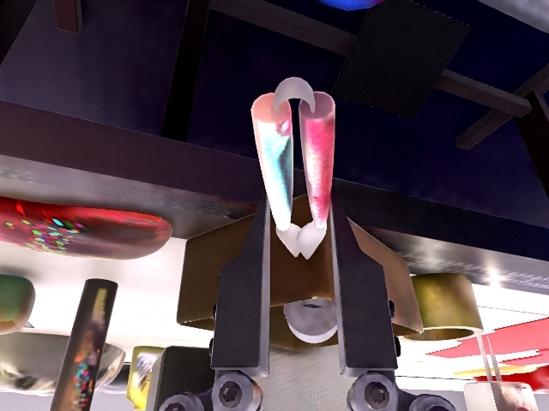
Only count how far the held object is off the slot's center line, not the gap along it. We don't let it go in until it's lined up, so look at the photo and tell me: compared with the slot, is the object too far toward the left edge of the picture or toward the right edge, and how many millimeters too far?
Toward the left edge, 2.4 mm
